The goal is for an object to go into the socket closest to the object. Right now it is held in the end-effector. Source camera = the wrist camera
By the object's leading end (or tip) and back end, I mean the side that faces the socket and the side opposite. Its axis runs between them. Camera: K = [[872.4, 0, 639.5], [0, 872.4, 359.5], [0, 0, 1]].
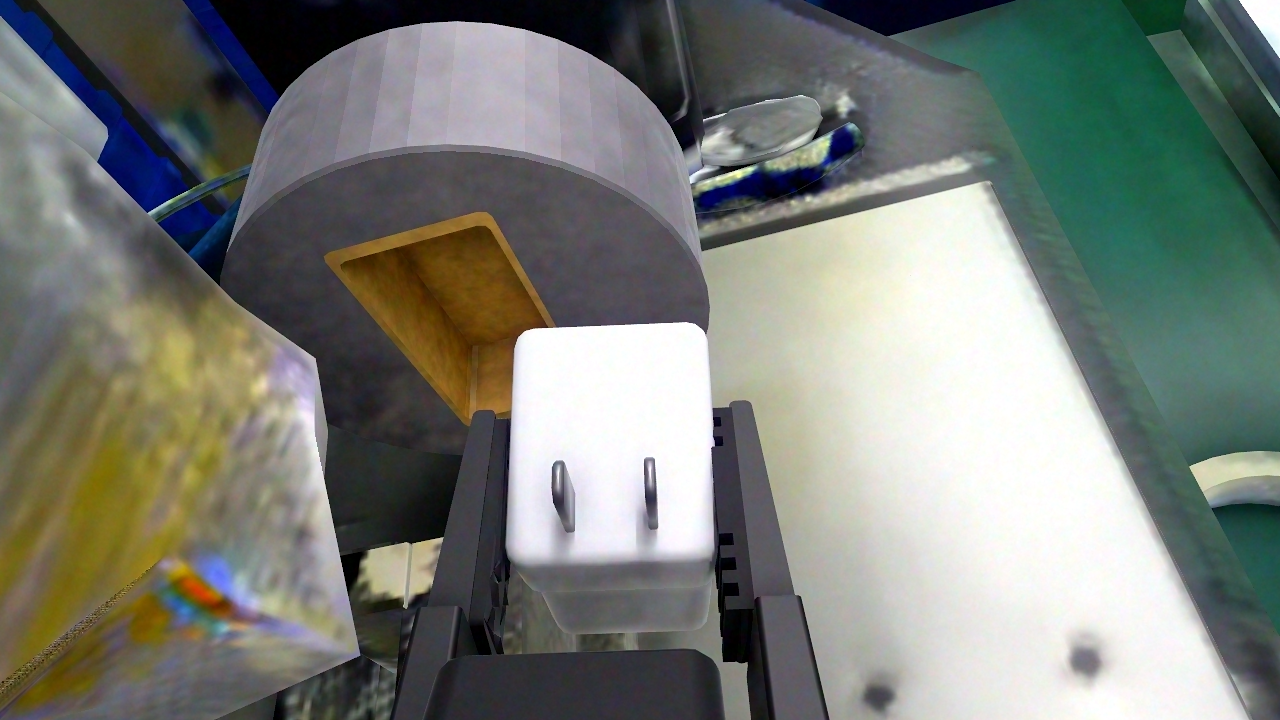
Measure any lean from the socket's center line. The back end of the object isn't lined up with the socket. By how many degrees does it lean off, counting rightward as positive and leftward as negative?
-2°

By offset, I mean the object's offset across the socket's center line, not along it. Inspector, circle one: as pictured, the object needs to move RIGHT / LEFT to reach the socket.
Left

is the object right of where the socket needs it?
yes

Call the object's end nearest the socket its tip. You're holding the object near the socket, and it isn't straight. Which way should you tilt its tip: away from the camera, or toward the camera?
away

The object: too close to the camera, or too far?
Too close

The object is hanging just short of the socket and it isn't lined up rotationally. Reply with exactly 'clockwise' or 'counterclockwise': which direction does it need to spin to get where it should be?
counterclockwise

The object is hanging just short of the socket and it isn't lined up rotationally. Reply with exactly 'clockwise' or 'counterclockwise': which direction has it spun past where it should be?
clockwise
